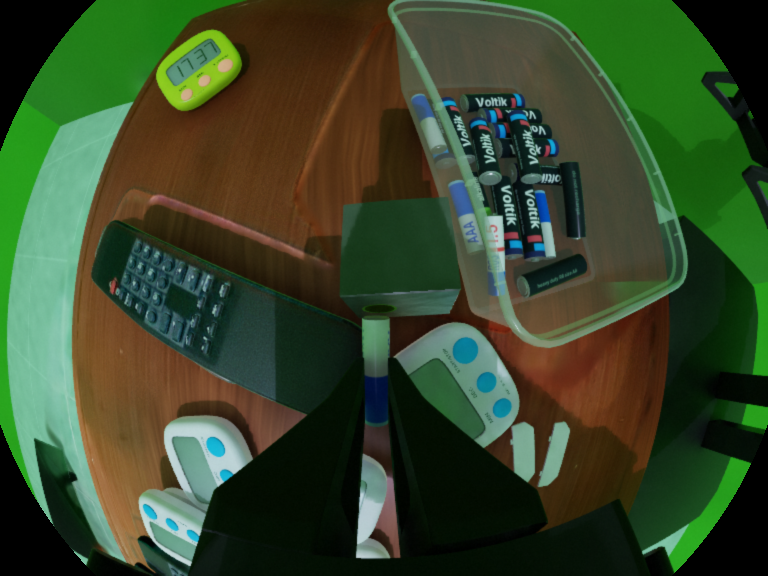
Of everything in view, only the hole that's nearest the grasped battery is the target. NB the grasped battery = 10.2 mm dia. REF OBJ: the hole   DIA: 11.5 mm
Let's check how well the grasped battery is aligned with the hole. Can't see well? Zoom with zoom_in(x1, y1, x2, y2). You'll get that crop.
zoom_in(290, 280, 430, 420)
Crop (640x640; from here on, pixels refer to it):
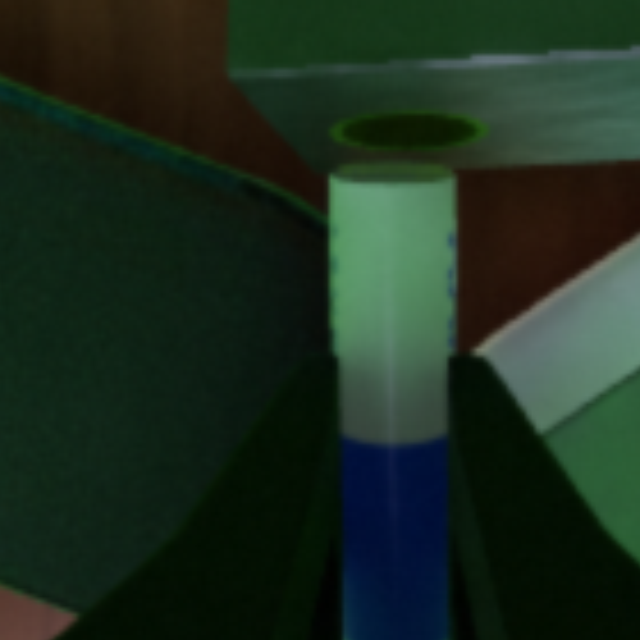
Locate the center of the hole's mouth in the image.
x=409, y=132
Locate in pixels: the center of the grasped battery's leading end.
x=392, y=168
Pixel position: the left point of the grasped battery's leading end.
x=329, y=168
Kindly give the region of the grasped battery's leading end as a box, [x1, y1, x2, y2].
[330, 160, 453, 178]
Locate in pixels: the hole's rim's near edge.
x=409, y=114
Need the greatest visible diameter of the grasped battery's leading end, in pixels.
124
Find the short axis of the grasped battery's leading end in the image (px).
18
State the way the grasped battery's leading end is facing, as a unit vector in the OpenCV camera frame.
[0.00, -1.00, -0.04]
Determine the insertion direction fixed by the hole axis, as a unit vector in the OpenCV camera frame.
[-0.02, -0.95, 0.32]
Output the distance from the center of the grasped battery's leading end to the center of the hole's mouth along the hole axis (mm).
4
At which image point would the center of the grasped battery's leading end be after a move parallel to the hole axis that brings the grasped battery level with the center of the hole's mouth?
x=391, y=126
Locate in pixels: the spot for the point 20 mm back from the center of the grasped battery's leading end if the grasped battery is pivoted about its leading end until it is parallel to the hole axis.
x=396, y=413
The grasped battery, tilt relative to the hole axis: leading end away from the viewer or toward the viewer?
toward
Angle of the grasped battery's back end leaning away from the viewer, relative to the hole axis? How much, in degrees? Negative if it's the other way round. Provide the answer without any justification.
21
